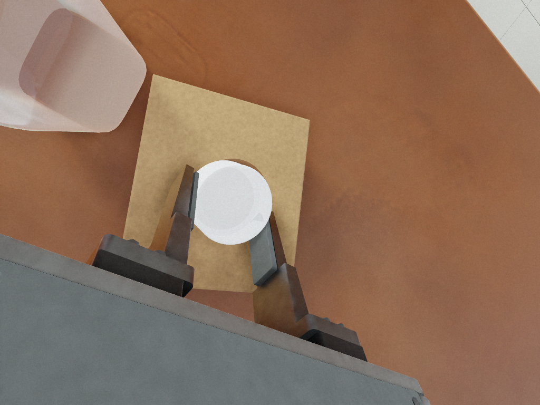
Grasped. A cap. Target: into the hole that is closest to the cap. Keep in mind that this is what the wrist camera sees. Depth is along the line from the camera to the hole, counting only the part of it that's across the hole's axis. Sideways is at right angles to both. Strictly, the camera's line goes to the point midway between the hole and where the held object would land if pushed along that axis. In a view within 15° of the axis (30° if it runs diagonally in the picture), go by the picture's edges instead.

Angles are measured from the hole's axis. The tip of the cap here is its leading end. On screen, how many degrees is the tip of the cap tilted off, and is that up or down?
15°, up
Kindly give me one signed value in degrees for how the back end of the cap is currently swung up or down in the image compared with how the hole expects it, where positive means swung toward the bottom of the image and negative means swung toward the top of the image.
+15°
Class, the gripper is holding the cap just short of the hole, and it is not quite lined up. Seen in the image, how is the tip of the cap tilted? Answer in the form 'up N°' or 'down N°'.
up 15°
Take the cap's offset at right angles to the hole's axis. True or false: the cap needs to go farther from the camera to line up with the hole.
True
